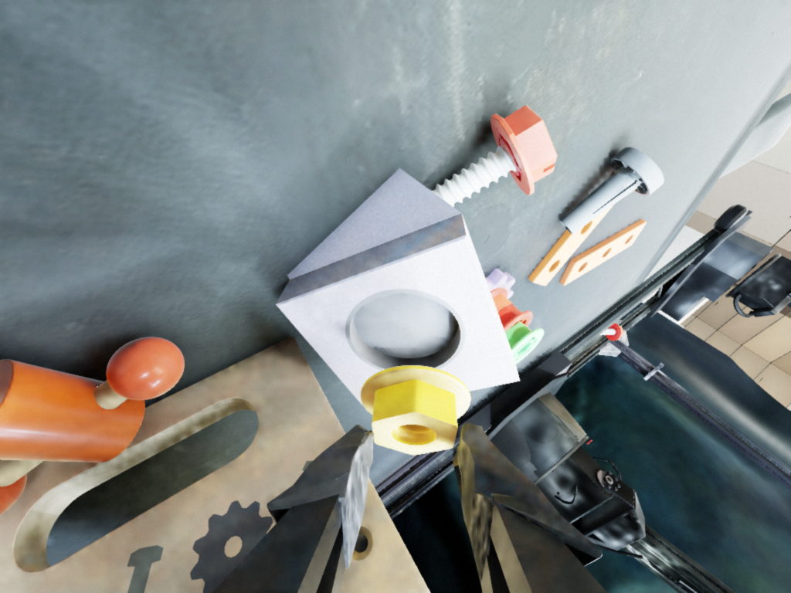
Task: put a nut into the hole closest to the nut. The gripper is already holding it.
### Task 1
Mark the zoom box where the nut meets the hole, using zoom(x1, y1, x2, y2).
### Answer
zoom(290, 250, 530, 490)
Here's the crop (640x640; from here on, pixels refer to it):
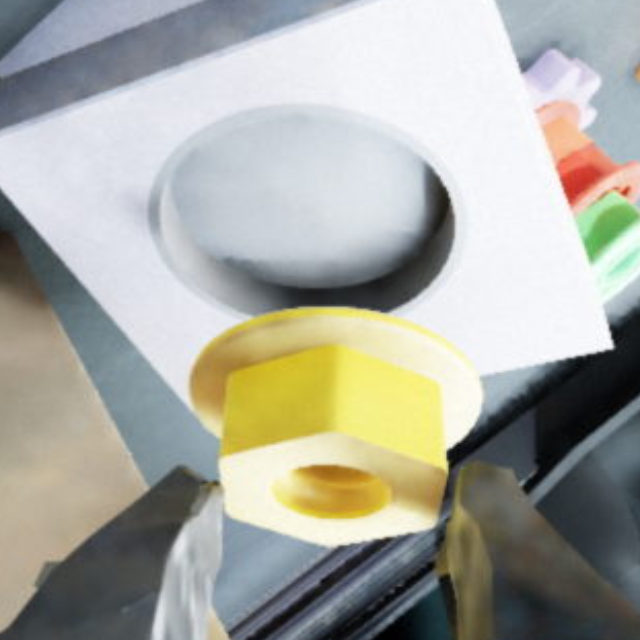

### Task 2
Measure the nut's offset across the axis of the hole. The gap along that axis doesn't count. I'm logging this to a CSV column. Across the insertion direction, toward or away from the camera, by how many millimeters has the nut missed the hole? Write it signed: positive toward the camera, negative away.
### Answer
-4

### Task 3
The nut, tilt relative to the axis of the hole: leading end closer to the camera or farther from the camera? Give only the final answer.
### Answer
closer

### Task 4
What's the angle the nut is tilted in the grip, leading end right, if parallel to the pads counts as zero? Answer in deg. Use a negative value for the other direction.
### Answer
0

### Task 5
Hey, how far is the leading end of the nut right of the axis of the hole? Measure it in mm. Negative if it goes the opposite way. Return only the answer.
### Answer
+5
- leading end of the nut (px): x=333, y=389
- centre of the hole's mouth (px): x=305, y=231
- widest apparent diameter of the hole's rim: 296 px
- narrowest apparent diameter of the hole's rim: 211 px
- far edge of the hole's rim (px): x=302, y=326
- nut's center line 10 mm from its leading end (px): x=331, y=470
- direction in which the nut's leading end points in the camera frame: [0.07, -0.67, 0.74]
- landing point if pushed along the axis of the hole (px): x=338, y=254
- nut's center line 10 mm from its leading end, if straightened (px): x=331, y=467
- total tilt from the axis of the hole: 4°
